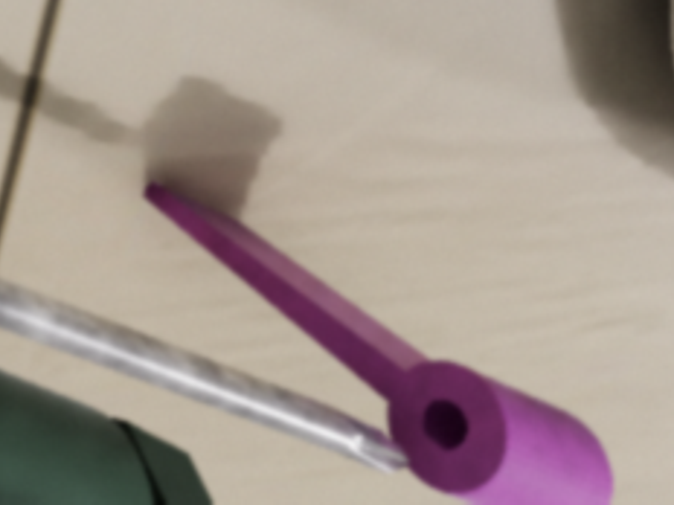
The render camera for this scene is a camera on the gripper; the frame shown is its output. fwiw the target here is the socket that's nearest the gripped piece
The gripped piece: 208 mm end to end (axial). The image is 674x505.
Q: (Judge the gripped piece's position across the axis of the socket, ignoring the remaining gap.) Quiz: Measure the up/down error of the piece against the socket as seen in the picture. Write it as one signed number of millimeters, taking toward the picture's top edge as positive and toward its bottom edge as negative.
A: -6.7 mm
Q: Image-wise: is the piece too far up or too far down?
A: Too far down
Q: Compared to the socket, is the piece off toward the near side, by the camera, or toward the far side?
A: Toward the far side, 4.1 mm.
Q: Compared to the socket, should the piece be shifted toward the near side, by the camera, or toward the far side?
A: Toward the near side, 4.1 mm.
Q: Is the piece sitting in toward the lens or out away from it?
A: out
